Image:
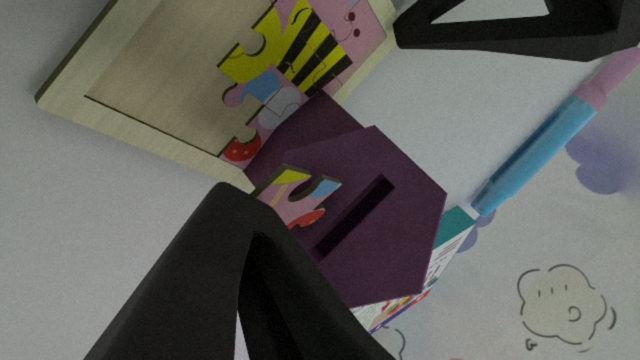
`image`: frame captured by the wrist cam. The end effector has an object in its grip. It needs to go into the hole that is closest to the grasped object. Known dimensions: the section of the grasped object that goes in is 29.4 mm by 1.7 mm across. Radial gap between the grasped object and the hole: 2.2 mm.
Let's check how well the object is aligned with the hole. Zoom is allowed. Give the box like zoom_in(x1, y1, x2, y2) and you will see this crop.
zoom_in(210, 110, 430, 330)
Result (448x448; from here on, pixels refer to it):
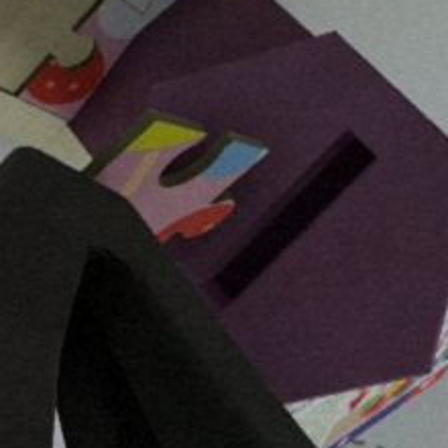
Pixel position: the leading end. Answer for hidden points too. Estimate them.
[219, 214]
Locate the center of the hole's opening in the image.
[282, 222]
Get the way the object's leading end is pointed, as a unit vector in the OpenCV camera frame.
[0.45, 0.10, 0.89]
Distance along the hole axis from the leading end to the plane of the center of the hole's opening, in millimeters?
Can't tell exactly when looking along the axis: about 0 to 13 mm. A look from the side would help.
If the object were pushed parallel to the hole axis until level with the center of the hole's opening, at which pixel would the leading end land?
[224, 215]
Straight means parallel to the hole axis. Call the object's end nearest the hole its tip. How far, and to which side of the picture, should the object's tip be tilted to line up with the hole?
13° to the left
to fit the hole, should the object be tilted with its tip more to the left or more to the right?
left
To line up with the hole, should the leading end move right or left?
Right
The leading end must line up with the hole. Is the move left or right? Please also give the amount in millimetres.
Right, 9.0 mm
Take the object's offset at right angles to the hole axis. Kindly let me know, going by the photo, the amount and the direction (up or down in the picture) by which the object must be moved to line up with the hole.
Down, 1.1 mm
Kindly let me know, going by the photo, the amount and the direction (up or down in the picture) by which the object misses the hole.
Up, 1.1 mm
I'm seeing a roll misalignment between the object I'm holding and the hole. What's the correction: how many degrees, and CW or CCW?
7° CCW
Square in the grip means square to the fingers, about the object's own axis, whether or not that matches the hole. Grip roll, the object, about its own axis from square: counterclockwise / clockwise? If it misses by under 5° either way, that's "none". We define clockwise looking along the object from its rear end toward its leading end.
none
